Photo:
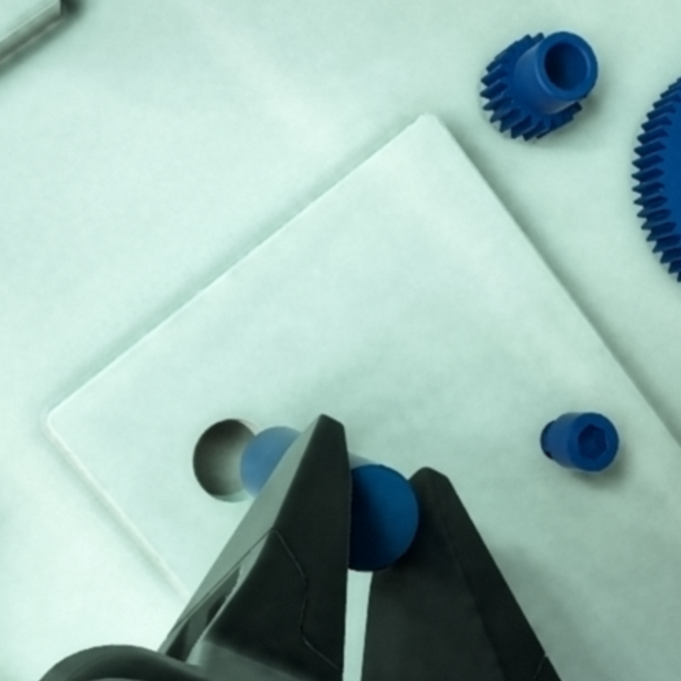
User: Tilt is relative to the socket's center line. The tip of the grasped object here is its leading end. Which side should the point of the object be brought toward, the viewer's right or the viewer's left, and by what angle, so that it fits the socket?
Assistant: The viewer's right, 3°
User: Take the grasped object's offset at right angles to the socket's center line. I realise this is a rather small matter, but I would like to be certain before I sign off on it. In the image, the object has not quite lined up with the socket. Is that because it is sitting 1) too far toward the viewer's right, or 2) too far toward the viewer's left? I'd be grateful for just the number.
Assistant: 1
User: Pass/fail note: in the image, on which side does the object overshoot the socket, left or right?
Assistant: Right
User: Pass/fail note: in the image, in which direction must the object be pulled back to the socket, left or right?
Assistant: Left
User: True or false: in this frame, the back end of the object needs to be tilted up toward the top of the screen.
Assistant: True
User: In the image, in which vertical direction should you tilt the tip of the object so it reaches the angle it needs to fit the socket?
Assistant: Down
